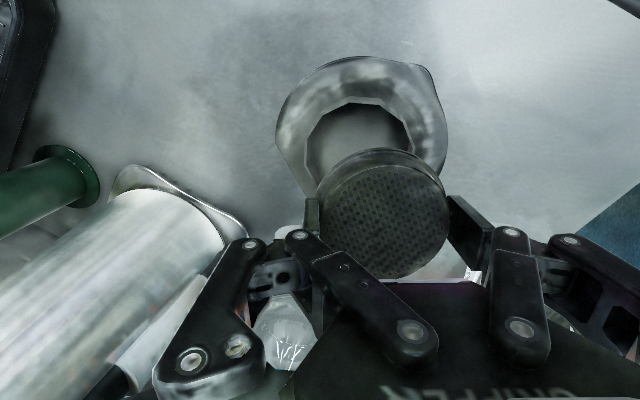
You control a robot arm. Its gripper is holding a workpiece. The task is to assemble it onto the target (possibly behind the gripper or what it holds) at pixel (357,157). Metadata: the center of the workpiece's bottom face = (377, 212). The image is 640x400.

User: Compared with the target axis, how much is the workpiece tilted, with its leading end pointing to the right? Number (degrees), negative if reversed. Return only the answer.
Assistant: -8
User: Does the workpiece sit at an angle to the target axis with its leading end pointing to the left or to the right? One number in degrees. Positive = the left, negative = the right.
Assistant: +8
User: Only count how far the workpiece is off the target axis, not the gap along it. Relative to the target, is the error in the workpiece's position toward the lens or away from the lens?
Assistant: Away from the lens
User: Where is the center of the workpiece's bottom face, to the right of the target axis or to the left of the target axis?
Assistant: right
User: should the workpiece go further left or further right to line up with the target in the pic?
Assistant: further left
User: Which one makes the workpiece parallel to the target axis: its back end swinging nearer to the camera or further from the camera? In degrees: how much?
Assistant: 1° further
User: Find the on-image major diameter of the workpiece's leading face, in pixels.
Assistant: 133
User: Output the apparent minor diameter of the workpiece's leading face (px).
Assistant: 117
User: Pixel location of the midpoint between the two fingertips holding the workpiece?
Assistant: (378, 205)
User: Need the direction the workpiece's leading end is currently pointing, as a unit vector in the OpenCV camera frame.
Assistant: [-0.02, -0.40, 0.92]
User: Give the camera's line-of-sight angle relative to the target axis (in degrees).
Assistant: 18
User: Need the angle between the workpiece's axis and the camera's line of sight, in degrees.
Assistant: 28
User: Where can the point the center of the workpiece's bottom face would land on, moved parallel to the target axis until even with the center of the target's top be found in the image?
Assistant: (376, 201)
